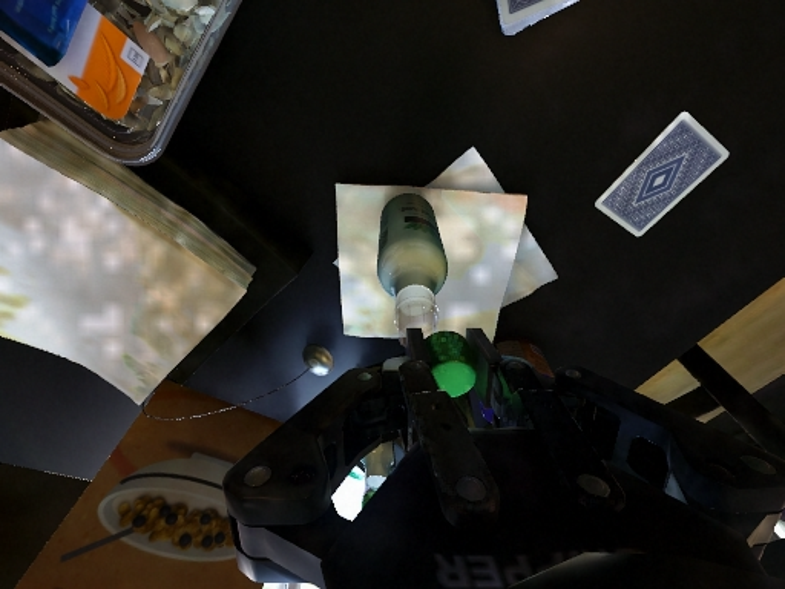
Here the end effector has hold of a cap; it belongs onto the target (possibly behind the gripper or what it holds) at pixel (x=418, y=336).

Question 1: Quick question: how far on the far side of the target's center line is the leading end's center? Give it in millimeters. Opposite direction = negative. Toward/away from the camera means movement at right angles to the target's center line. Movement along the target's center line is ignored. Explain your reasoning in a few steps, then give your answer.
Leading end at (442, 350), target at (418, 336)
Gap along the axis ≈ 8.7 mm
Pushed straight on, it lands at (440, 338)
Its miss has a component of 4.0 px further from the camera
Scale that way ≈ 1.47 px/mm
Offset = 4.0 / 1.47 = 2.7 mm
=> 2.7
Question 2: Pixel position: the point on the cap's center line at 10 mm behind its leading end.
(446, 364)
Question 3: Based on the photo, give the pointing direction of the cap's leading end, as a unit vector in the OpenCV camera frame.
[-0.06, -0.53, 0.85]
